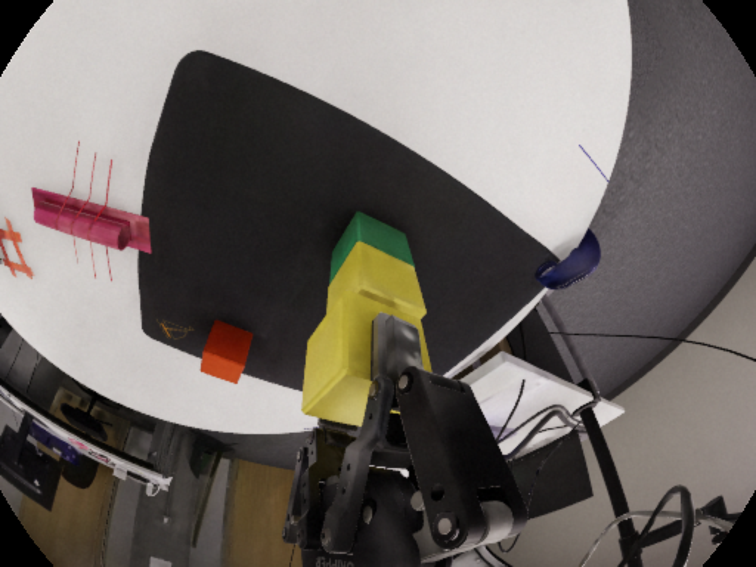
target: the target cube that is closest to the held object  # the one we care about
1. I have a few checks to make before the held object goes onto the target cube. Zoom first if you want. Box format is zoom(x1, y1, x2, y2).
zoom(250, 240, 480, 470)
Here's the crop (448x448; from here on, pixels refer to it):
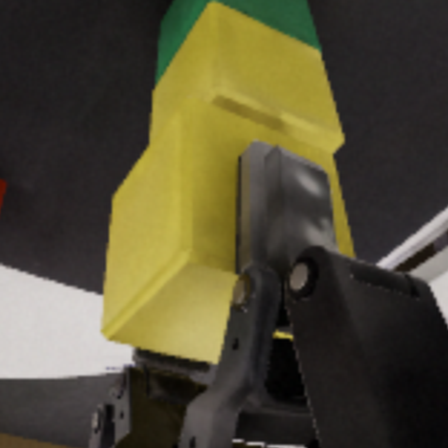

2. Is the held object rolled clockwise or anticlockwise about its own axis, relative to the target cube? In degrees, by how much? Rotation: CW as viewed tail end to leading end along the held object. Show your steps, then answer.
Across its leading end, its midline runs from (146, 147) to (286, 197)
Matched to the target cube, that would run from (146, 147) to (287, 197)
So it's rolled about 1° clockwise
=> Clockwise, 1°

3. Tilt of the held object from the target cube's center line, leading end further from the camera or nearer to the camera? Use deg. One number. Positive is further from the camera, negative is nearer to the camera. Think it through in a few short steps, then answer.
If it were straight, the held object would be seen about 49° from end-on
It's seen about 50° from end-on
Its tail end leans 50 - 49 = 1° further from the camera, so its leading end points nearer to the camera
=> -1

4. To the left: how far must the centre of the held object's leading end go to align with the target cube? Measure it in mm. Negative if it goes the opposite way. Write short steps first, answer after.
Leading end at (220, 174), target cube at (244, 166)
Gap along the axis ≈ 12.3 mm
Pushed straight on, it lands at (219, 144)
Its miss has a component of 23.9 px to the left
Scale that way ≈ 3.12 px/mm
Offset = 23.9 / 3.12 = 7.7 mm
=> -7.7

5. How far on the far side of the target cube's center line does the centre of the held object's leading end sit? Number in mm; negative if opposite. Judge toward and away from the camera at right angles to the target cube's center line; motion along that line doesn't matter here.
-10.8

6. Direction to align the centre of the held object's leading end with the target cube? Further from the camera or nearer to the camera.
Further

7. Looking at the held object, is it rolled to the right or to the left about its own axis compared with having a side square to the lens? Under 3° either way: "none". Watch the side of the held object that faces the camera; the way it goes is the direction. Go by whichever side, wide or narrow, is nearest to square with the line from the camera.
Right
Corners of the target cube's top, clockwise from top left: (216, 90), (346, 143), (266, 224), (146, 185)
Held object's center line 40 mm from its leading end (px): (225, 292)
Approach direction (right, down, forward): [-0.07, -0.65, 0.76]
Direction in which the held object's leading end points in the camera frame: [-0.07, -0.65, 0.76]
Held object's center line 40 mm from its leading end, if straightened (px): (226, 291)
